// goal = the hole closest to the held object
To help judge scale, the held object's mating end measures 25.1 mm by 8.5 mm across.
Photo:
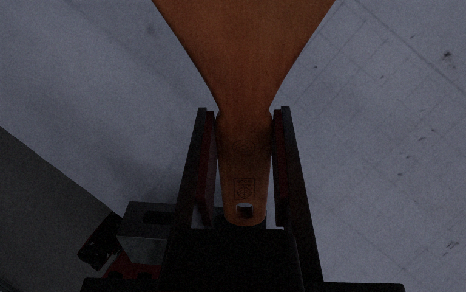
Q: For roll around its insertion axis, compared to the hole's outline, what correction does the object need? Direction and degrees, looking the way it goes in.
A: Clockwise 3°

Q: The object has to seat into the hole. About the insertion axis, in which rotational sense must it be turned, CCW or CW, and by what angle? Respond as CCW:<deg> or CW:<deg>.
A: CW:3

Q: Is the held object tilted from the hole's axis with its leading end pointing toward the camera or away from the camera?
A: Away

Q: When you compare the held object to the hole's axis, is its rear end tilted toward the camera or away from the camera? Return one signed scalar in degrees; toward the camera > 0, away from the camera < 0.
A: 4

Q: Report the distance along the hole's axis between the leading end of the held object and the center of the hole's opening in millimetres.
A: 1.6 mm

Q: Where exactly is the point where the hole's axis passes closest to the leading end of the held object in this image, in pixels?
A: (233,221)

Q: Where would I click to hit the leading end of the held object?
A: (244,221)

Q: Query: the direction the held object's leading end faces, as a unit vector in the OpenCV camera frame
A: [0.03, 0.65, 0.76]

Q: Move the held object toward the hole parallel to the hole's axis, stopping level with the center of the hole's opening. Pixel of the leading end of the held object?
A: (244,223)

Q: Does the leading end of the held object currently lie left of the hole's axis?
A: No

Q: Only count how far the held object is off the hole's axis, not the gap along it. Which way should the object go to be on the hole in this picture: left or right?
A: left

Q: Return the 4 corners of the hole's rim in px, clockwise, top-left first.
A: (214,215), (254,217), (254,231), (212,228)

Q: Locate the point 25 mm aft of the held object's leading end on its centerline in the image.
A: (244,201)

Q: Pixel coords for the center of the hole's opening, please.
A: (233,222)

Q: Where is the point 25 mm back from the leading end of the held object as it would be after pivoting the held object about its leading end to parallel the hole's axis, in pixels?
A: (244,199)

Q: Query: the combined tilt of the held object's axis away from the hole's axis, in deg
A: 4
